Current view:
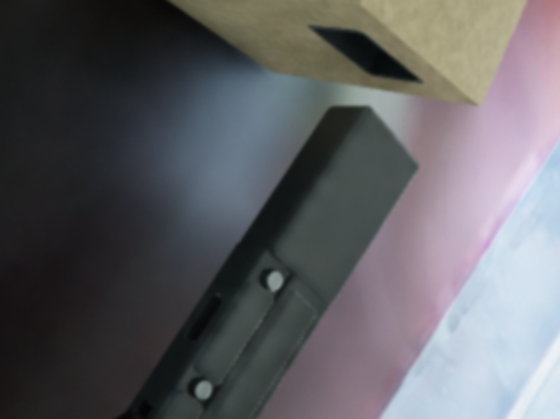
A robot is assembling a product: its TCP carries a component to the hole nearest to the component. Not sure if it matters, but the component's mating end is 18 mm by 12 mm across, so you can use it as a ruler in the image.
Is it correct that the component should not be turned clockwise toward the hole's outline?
No
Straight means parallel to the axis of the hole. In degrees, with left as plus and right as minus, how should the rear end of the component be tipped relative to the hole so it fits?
-10°
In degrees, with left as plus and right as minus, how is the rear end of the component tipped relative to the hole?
+10°
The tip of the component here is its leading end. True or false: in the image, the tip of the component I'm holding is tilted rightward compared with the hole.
True
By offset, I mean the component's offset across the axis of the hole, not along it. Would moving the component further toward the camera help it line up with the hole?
Yes
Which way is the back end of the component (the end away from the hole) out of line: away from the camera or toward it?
Toward it
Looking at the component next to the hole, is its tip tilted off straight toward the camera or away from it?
Its tip is tilted off away from the camera.
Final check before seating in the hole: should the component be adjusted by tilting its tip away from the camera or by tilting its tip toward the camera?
It should be adjusted by tilting its tip 12° toward the camera.
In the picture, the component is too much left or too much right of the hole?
Too much right
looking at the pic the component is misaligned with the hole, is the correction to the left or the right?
to the left
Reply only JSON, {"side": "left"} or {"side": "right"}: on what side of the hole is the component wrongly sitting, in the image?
{"side": "right"}
